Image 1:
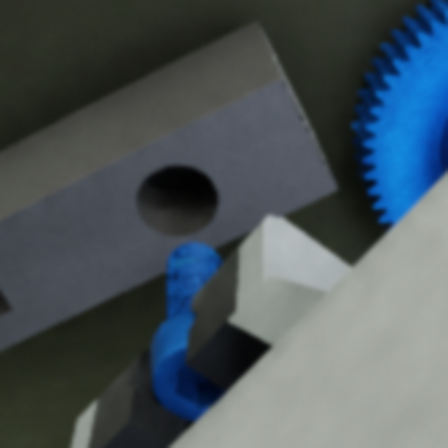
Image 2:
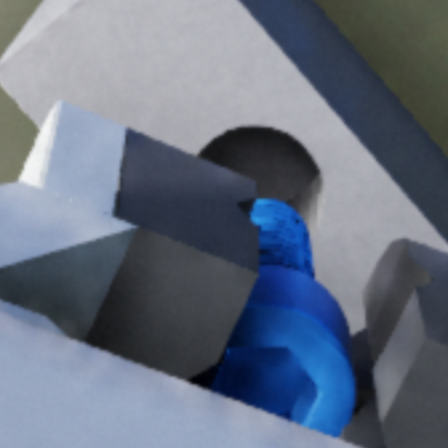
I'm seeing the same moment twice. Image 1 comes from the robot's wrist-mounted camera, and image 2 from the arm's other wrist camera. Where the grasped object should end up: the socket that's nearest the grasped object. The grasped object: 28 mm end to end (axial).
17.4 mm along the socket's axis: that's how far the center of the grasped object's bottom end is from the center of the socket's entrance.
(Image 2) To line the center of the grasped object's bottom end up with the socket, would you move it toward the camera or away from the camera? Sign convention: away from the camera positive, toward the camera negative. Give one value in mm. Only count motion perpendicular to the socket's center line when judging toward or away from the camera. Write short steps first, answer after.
Image 2: leading end at (261, 242), socket at (255, 195)
Image 1: leading end at (194, 264), socket at (177, 201)
Let g be the gap along the axis, d the offset away from image 2's camera, and s the offset to the right in image 2
s ≈ 1.1 mm
In image 2 it looks 3.6 mm out along the axis: 0.32 g + 0.95 d - 0.01 s = 3.6
In image 1 it looks 9.3 mm out along the axis: 0.44 g - 0.42 d + 0.8 s = 9.3
Solving: g = 17.2 mm, d = -2.0 mm
Final answer: 2.0
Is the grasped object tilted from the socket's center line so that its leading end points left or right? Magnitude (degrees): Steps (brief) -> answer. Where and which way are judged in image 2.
Leading end at (261, 242)
20 mm back along its center line: (263, 346)
If it were straight, that would be at (247, 341)
The difference has a component of 16.3 px right
At about 14.41 px/mm, that's 16.3 / 14.41 = 1.1 mm
Its rear end leans asin(1.1 / 20) = 3° that way, so its leading end points left
Final answer: 3 degrees left
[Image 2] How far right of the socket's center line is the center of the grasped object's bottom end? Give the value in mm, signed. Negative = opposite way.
1.1
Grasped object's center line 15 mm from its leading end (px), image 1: (199, 324)
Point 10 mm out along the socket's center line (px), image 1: (181, 230)
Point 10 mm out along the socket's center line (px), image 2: (249, 234)
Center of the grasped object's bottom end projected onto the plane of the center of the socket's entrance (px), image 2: (270, 175)
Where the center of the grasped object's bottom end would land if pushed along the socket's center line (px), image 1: (187, 211)
